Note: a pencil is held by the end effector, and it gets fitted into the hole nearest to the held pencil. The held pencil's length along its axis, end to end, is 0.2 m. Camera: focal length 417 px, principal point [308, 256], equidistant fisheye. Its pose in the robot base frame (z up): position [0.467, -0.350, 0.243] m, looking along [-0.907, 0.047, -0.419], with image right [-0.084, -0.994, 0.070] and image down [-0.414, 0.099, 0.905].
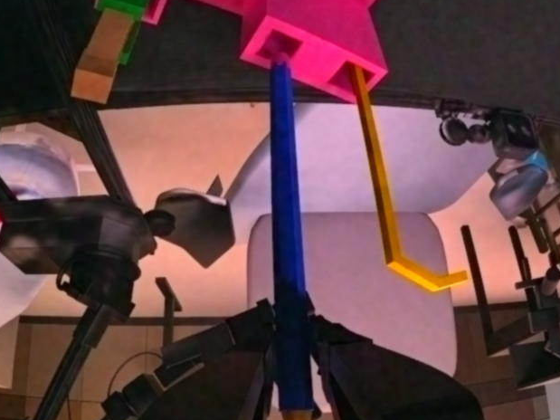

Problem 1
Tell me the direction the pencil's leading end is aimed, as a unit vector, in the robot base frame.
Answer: [-0.07, 0.00, -1.00]
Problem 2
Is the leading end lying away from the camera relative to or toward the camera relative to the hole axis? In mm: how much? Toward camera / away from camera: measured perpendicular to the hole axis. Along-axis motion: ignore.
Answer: away, 2 mm
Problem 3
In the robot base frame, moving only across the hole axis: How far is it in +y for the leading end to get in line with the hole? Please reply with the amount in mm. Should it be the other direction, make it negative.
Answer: 0
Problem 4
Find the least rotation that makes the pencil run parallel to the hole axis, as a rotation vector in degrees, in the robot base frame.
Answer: [0, -4, 0]
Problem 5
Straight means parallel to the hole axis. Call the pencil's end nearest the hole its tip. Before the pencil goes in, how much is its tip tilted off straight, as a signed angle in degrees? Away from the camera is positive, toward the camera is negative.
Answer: +4°
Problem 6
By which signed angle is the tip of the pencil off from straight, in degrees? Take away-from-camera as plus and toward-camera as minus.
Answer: +4°
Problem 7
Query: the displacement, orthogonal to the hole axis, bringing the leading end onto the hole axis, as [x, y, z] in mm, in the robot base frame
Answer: [1.9, 0.0, 0.0]
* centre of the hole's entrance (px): [279, 47]
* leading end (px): [279, 58]
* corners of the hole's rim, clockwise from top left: [271, 29], [303, 42], [285, 65], [255, 54]
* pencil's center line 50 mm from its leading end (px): [282, 116]
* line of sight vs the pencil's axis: 34°
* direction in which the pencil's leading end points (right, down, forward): [-0.07, -0.88, 0.48]
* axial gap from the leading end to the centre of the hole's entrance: 8 mm
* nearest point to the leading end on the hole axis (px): [279, 56]
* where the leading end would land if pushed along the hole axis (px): [279, 50]
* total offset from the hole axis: 2 mm
